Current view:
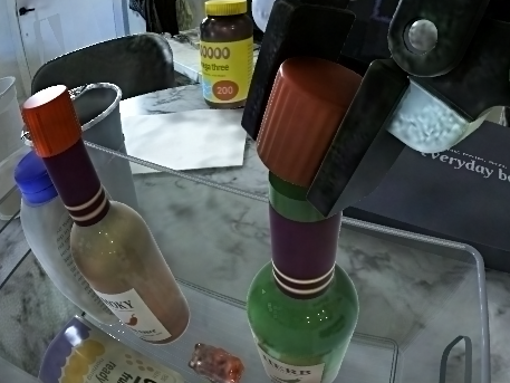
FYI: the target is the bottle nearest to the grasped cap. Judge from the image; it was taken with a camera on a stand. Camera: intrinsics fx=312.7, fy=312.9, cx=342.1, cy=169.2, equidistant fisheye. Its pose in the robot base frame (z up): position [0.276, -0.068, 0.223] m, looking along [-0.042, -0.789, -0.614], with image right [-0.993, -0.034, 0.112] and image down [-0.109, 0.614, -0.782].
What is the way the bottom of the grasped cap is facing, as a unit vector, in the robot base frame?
[0.28, -0.02, -0.96]
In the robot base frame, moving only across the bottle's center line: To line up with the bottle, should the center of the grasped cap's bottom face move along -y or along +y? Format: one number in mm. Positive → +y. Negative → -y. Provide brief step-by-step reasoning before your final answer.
Move right ≈ 1.6 mm, along [-0.99, -0.10, 0.00]
Move farther from the camera ≈ -0.2 mm, along [0.10, -0.99, 0.00]
y: 1.6 × -0.1 + -0.2 × -0.99 = 0.0 mm
Answer: 0.0
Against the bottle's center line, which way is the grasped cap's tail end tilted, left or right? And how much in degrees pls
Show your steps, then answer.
Bottom at (301, 153)
20 mm back along its center line: (330, 86)
If it were straight, that would be at (305, 79)
The difference has a component of 25.2 px right
At about 4.56 px/mm, that's 25.2 / 4.56 = 5.5 mm
Its tail end leans asin(5.5 / 20) = 16° that way, so its bottom points left
Answer: right, 16°
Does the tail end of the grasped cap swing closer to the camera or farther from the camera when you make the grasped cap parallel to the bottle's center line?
farther
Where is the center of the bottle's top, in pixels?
(306, 174)
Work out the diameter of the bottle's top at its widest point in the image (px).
77 px
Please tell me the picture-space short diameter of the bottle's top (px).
49 px
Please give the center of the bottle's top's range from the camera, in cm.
8.3 cm
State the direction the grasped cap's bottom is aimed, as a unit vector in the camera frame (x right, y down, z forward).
[-0.38, 0.71, 0.59]
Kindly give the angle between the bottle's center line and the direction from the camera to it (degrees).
51°
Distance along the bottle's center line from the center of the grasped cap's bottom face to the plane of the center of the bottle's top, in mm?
6.4 mm
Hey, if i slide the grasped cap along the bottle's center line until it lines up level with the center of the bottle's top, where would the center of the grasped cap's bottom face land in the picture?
(301, 173)
